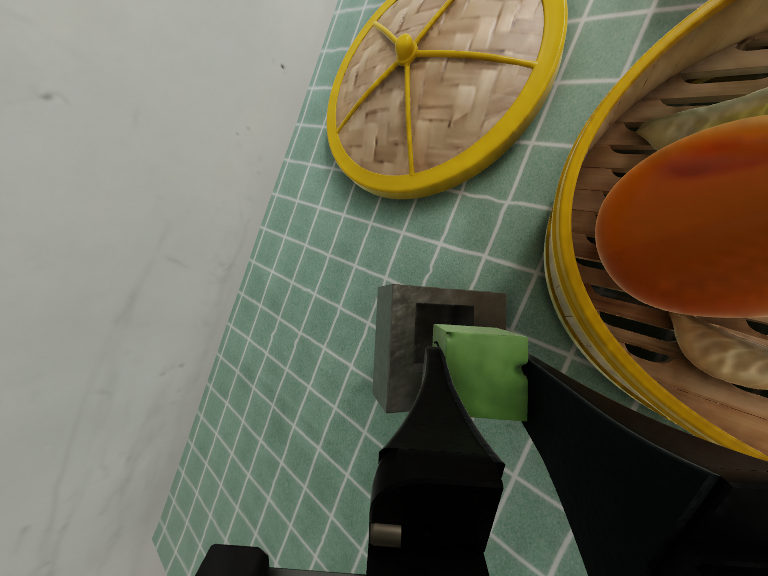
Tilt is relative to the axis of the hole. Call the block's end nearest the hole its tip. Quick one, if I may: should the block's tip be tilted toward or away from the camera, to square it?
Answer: Toward
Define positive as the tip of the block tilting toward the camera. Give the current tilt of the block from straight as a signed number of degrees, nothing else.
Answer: -17
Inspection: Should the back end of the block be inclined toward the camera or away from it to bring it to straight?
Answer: The back end should be inclined 17° away from the camera.
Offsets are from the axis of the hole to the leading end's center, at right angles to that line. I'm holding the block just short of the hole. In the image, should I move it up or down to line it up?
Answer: up
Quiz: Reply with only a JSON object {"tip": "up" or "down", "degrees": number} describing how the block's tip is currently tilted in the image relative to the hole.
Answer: {"tip": "up", "degrees": 6}
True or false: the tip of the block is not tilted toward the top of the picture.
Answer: False
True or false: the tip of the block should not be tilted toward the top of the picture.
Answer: True
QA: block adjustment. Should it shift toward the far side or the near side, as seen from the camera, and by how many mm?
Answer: Near side, 8.8 mm
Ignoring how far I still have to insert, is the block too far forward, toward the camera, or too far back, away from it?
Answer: It's too far back.
